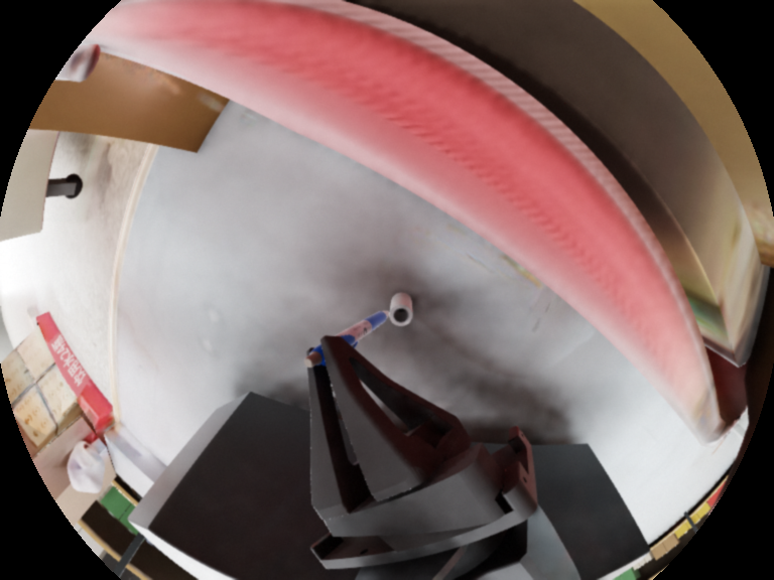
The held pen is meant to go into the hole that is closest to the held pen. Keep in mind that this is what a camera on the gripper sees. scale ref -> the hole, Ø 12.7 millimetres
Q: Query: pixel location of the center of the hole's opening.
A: (400, 315)
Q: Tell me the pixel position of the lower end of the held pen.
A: (387, 313)
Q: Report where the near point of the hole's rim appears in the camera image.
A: (401, 308)
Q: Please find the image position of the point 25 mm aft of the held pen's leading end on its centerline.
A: (379, 318)
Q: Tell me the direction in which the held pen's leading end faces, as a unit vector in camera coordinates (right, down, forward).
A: [0.25, -0.08, 0.97]
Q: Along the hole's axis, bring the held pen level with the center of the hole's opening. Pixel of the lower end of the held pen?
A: (387, 312)
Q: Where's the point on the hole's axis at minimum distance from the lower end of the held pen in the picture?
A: (400, 316)
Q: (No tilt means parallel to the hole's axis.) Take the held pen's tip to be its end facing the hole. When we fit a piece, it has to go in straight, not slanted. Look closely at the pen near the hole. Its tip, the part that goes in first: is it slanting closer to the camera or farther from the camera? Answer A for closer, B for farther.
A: B
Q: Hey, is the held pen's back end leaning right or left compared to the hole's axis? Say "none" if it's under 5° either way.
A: Left
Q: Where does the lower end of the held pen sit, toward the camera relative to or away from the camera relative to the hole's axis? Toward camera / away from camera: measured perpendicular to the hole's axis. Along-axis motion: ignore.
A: Toward
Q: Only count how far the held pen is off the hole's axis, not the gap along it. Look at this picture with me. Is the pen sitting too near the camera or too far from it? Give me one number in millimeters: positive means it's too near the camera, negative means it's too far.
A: +2.0 mm
